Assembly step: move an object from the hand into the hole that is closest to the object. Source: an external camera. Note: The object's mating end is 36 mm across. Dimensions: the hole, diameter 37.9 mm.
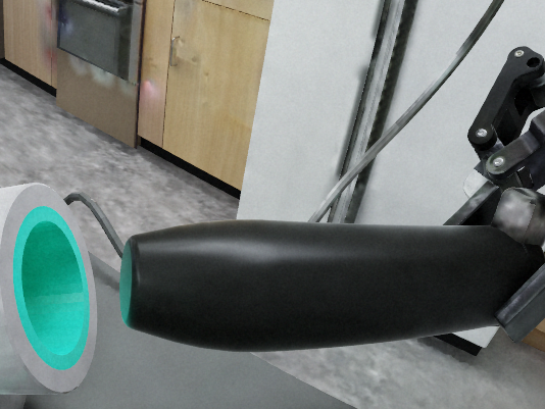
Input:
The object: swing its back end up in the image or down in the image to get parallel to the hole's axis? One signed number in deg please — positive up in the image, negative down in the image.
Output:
+11
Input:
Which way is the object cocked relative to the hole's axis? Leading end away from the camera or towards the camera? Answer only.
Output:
towards
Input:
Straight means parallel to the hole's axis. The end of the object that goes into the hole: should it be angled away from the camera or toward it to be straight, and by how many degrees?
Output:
Away from the camera, 27°
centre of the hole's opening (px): [56, 287]
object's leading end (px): [125, 281]
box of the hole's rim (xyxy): [21, 220, 84, 355]
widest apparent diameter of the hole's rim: 136 px
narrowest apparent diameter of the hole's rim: 60 px
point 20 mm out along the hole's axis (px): [122, 280]
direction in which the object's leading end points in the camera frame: [-0.93, -0.13, -0.33]
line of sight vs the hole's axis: 64°
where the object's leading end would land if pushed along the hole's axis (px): [55, 288]
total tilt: 29°
